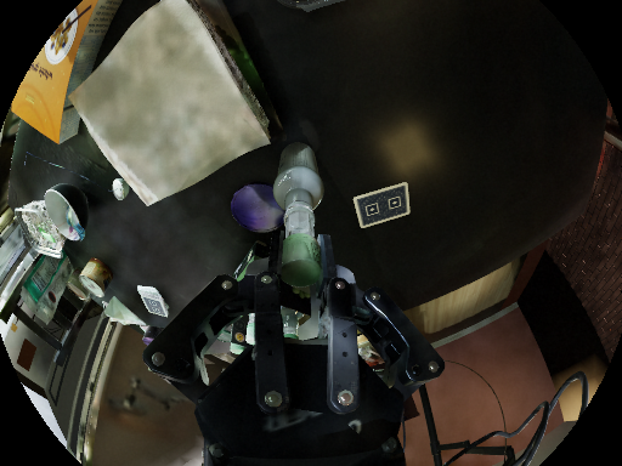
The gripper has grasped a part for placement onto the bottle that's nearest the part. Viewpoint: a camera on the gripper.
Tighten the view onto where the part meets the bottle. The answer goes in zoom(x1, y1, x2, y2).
zoom(240, 190, 370, 320)
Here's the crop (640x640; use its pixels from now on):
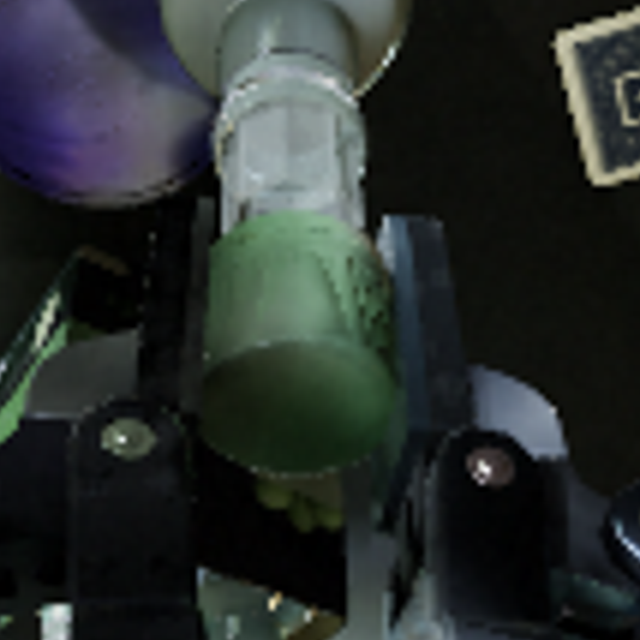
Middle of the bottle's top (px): (292, 229)
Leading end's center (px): (294, 283)
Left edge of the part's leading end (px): (199, 285)
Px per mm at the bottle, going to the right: 6.9
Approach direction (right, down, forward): [-0.06, -0.64, 0.77]
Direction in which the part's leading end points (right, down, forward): [-0.05, -0.63, 0.78]
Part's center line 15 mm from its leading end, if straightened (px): (296, 367)
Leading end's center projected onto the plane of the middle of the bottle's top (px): (291, 209)

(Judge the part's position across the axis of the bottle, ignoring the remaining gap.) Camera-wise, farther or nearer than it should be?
Nearer

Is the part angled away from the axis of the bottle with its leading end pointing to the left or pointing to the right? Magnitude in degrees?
1° right

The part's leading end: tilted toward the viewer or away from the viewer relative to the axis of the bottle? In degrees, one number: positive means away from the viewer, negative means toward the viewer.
+1
